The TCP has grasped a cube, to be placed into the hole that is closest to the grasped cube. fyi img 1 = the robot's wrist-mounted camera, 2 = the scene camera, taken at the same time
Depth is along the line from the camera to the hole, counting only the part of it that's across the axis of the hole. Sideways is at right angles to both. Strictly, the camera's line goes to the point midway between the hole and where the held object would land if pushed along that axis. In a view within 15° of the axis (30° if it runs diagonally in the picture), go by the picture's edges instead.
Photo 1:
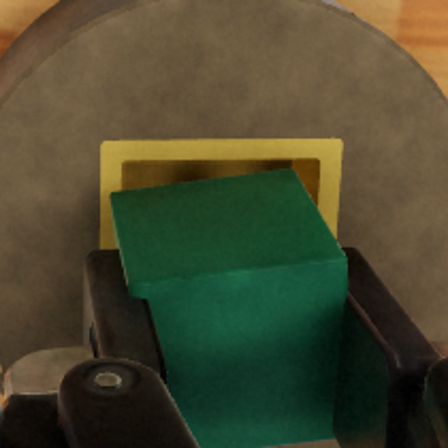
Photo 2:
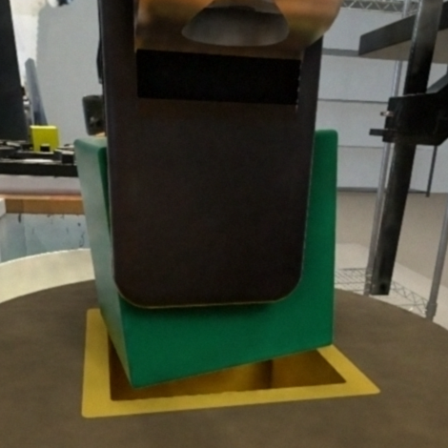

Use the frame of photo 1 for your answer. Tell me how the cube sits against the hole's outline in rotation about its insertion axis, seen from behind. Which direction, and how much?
Counterclockwise, 7 degrees

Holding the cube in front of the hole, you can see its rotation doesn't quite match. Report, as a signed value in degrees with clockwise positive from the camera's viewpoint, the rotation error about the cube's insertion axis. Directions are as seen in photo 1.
-7 degrees

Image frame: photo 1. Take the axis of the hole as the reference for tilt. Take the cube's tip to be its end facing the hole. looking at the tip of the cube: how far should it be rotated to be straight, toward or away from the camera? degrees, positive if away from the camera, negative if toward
+5°

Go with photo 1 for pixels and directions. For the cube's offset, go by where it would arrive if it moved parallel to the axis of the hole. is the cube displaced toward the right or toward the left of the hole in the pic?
toward the left

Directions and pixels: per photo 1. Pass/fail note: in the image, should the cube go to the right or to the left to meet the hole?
To the right
